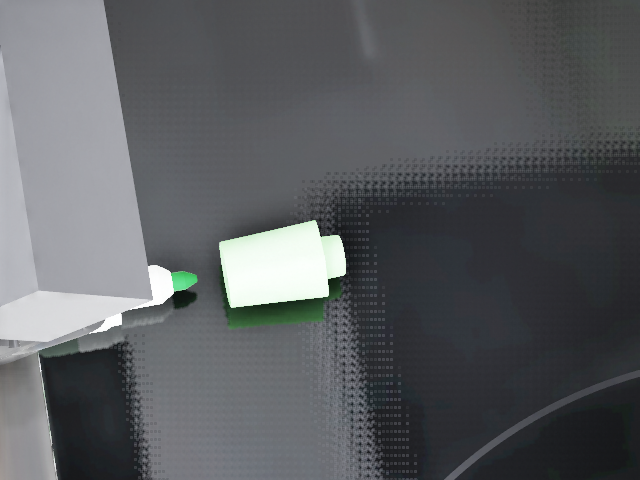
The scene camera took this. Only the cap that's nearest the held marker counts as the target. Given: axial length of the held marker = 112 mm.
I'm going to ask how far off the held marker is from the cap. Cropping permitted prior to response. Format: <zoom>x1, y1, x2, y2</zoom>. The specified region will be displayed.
<zoom>150, 220, 270, 340</zoom>
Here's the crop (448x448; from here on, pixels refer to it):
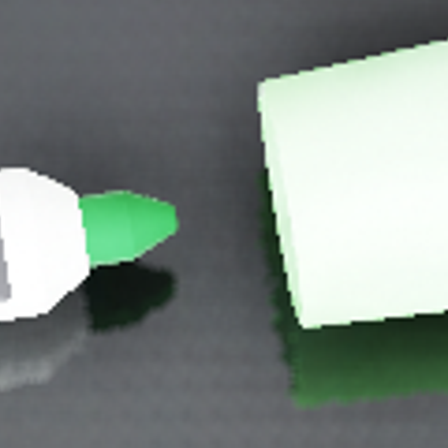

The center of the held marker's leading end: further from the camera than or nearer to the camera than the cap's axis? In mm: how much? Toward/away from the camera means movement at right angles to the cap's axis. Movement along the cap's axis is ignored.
Hard to tell from this view: probably between 12.0 mm nearer and 5.0 mm further. A closer look or another angle would help.

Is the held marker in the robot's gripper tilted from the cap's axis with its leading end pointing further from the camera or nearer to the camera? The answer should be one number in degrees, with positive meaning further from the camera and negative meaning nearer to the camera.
1
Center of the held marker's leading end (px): [175, 217]
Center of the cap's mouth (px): [281, 204]
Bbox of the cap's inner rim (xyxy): [261, 93, 301, 316]
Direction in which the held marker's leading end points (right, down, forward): [0.98, -0.16, 0.11]
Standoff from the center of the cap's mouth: 6.6 mm
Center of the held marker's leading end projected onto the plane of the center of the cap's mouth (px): [278, 199]
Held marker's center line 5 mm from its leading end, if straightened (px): [97, 230]
